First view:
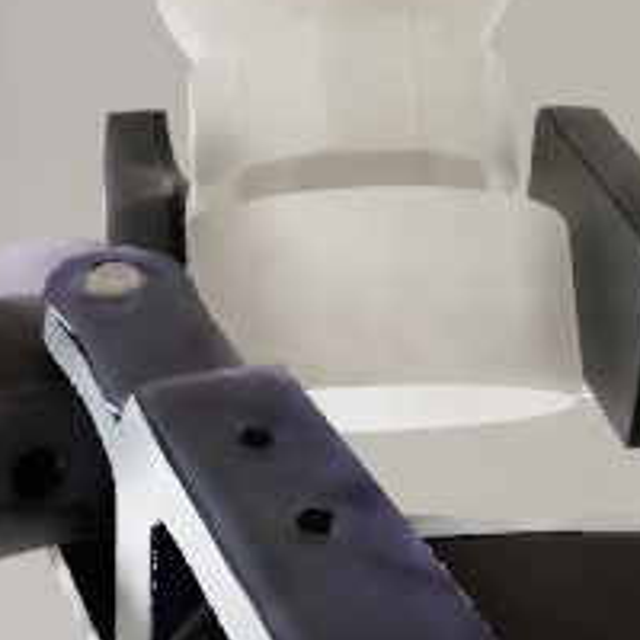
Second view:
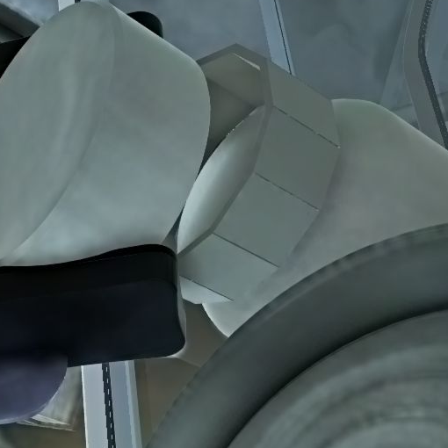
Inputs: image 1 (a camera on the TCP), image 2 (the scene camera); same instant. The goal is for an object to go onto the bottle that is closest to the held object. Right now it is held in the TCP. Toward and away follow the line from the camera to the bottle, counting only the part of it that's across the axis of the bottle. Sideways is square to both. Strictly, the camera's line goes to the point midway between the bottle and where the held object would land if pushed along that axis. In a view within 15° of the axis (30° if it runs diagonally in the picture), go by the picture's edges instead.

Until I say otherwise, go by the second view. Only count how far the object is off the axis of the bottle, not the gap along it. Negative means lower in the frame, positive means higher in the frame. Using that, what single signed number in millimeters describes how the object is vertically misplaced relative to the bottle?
-8.1 mm

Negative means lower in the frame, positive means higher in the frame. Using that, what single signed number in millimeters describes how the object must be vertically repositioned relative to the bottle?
+8.1 mm

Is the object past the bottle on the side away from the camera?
Yes

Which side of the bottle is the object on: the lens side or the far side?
the far side

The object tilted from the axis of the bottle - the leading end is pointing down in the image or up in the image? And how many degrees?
down, 1°
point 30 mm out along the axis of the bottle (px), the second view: [33, 80]
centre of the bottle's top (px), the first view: [352, 199]
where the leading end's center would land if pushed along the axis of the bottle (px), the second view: [143, 202]
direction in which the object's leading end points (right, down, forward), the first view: [-0.02, -0.93, 0.36]
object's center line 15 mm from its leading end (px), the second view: [42, 147]
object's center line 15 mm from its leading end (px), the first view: [368, 377]
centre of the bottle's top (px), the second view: [180, 162]
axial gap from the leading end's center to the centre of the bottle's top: 7.0 mm
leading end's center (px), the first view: [359, 237]

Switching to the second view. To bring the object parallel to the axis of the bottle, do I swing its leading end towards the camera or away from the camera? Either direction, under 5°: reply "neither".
neither
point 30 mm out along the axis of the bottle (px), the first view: [373, 464]
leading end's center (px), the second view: [111, 186]
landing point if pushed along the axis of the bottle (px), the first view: [354, 176]

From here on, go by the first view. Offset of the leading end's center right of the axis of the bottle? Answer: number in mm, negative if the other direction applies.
0.4

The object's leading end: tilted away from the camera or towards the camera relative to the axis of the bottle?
towards
